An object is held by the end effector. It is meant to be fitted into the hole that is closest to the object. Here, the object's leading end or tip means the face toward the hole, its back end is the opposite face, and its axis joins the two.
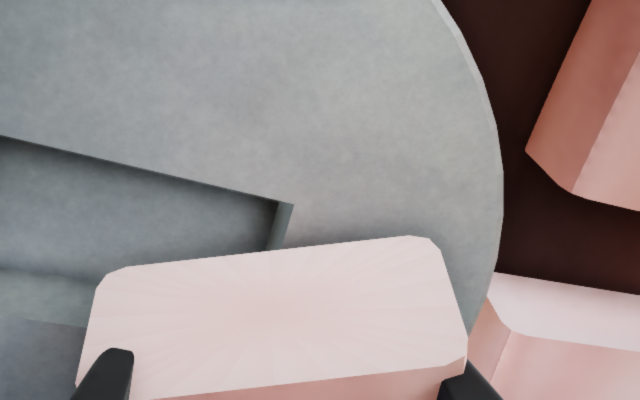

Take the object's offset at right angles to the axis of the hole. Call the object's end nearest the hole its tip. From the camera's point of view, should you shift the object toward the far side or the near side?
The near side

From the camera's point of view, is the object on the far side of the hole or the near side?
The far side

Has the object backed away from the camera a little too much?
Yes

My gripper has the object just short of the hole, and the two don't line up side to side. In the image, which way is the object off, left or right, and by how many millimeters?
Right, 20.8 mm

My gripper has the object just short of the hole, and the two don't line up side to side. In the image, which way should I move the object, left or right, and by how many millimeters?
Left, 20.8 mm

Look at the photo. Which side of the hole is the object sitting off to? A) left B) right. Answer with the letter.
B

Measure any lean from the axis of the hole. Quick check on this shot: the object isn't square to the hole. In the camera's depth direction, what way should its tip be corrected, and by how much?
Away from the camera, 13.0°

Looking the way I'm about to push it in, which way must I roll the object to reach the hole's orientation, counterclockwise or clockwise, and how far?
Clockwise, 22.8°.

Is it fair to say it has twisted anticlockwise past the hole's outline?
Yes

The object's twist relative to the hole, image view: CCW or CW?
CCW
